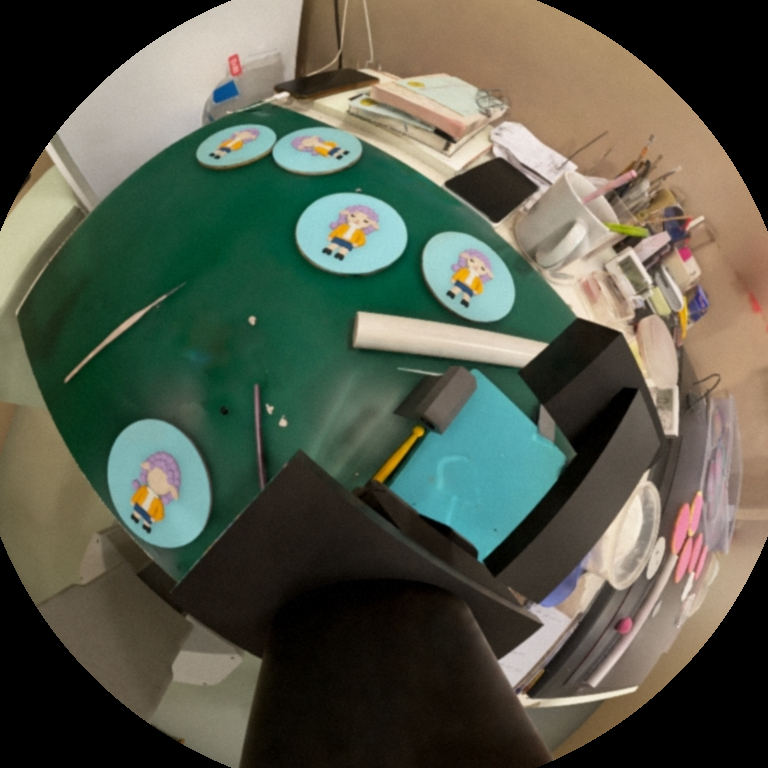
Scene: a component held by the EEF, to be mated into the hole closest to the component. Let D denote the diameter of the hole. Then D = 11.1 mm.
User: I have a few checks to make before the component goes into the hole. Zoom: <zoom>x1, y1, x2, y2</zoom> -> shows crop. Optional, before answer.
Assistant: <zoom>370, 390, 470, 490</zoom>
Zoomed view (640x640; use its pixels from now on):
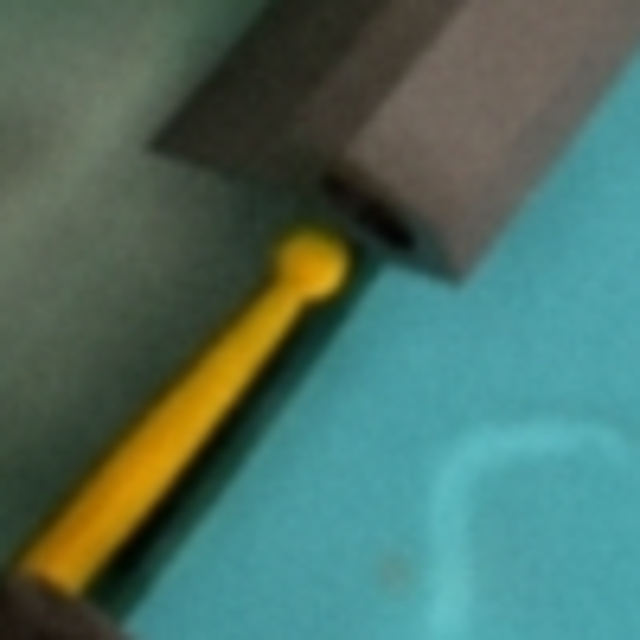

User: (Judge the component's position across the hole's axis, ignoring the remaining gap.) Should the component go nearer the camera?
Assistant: Yes

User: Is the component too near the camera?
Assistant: No
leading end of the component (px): (332, 229)
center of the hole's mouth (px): (368, 212)
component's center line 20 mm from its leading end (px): (198, 392)
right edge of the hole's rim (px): (415, 250)
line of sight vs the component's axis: 76°
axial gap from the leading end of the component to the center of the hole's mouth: 2.3 mm
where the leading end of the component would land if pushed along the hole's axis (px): (346, 211)
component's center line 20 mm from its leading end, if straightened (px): (197, 391)
